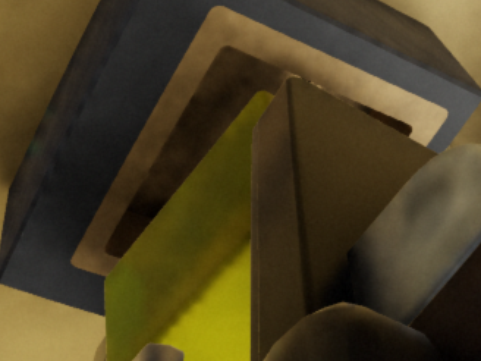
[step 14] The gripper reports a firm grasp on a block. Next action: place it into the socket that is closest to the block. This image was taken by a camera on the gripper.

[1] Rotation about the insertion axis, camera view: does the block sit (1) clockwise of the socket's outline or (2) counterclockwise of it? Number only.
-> 1
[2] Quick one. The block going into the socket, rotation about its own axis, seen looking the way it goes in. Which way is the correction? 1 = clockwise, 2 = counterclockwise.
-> 2
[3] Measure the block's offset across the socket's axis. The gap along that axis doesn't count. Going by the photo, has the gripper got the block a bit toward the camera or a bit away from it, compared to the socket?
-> A bit away from the camera, 2 mm.
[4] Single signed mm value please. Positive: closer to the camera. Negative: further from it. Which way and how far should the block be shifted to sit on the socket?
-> 2
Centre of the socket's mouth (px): [256, 193]
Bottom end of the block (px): [266, 234]
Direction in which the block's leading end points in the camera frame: [-0.20, -0.43, 0.88]
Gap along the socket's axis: 5 mm
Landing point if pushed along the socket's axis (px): [258, 205]
